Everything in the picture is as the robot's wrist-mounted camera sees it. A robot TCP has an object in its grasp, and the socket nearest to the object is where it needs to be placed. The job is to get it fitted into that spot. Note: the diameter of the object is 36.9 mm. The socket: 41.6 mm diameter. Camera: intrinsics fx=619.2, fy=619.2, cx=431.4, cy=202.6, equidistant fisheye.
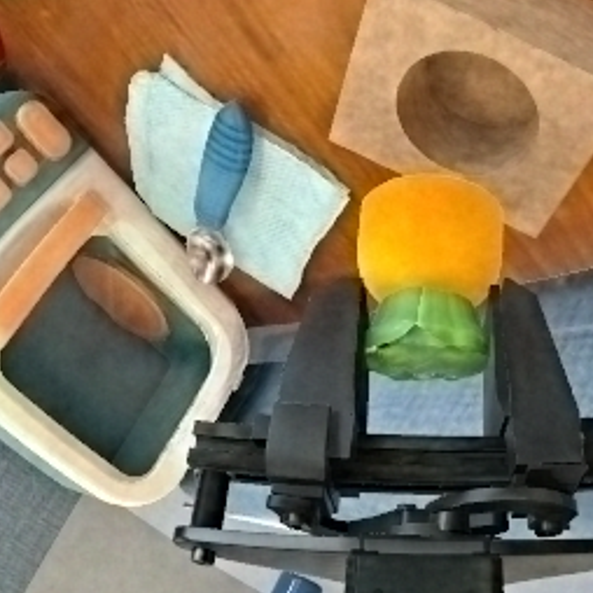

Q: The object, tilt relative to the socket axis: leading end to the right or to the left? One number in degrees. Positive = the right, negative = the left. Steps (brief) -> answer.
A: Leading end at [432, 209]
30 mm back along its center line: [426, 317]
If it were straight, that would be at [392, 294]
The difference has a component of 42.3 px to the right
At about 4.25 px/mm, that's 42.3 / 4.25 = 10.0 mm
Its rear end leans asin(10.0 / 30) = 19° that way, so its leading end points to the left
Answer: -19
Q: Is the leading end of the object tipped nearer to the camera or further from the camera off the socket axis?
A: Nearer
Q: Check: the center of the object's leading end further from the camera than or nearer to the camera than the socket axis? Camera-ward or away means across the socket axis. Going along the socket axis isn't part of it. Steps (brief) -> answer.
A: Leading end at [432, 209], socket at [465, 116]
Gap along the axis ≈ 25.8 mm
Pushed straight in, it lands at [459, 151]
Its miss has a component of 34.1 px further from the camera
Scale that way ≈ 2.73 px/mm
Offset = 34.1 / 2.73 = 12.5 mm
Answer: Further
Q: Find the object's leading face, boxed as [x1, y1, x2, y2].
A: [363, 171, 502, 240]
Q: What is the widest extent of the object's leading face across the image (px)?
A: 140 px
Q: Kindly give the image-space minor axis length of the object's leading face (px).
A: 69 px
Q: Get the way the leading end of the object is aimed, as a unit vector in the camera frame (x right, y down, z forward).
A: [0.05, -0.87, 0.50]
